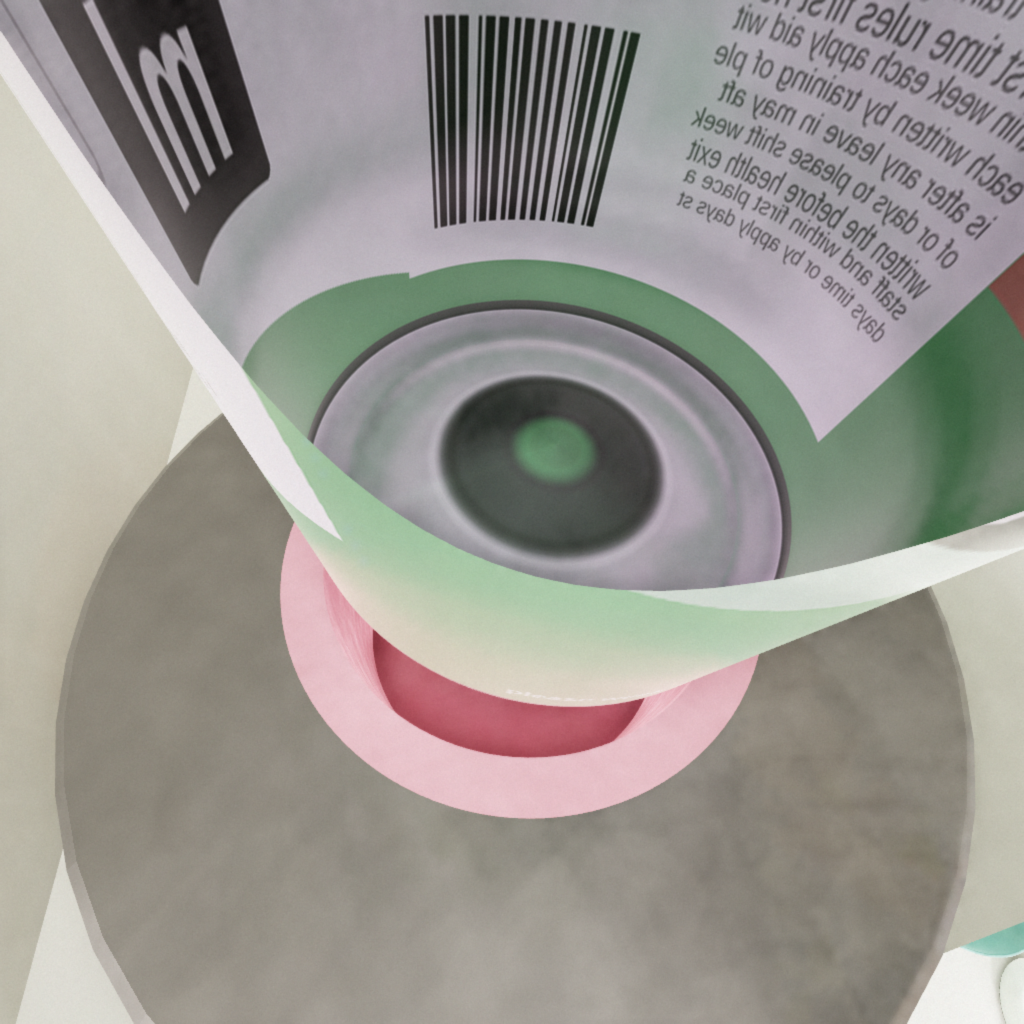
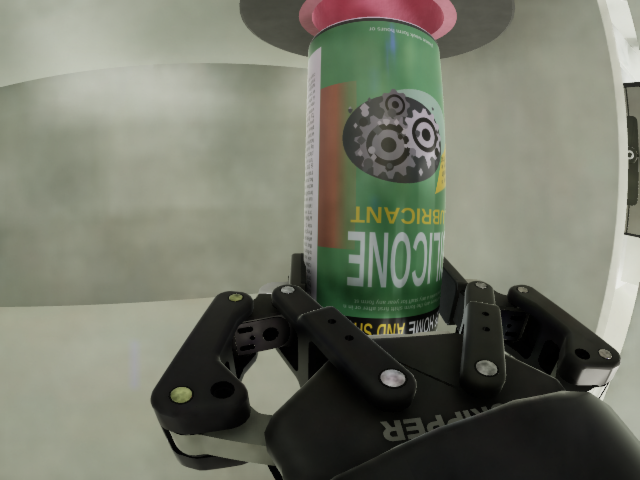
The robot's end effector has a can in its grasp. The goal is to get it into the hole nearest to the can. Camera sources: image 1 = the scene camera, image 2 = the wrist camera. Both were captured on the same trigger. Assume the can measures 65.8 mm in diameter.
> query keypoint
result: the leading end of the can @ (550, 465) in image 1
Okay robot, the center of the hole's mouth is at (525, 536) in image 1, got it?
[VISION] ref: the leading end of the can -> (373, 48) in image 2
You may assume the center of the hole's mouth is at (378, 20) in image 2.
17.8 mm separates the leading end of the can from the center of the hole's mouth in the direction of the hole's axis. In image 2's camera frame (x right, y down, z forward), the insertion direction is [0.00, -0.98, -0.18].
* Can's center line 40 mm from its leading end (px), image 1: (652, 117)
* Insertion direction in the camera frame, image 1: [-0.04, 0.57, 0.82]
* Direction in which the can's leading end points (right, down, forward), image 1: [-0.10, 0.51, 0.86]
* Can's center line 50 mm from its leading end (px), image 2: (375, 140)
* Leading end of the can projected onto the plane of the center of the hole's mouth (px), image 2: (372, 19)
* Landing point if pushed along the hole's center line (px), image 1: (539, 530)
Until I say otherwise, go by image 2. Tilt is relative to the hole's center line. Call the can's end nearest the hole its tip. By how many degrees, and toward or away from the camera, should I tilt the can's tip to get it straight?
6 degrees, toward the camera.
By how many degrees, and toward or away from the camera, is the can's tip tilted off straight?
6 degrees, away from the camera.
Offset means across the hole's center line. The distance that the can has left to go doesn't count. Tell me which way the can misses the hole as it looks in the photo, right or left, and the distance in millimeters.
Left, 3 millimeters
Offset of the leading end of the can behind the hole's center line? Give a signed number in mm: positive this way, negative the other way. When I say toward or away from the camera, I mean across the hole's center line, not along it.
-1
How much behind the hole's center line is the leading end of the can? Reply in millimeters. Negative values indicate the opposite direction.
-1
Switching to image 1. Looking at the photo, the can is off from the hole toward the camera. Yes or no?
No
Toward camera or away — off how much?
2 mm away from the camera.
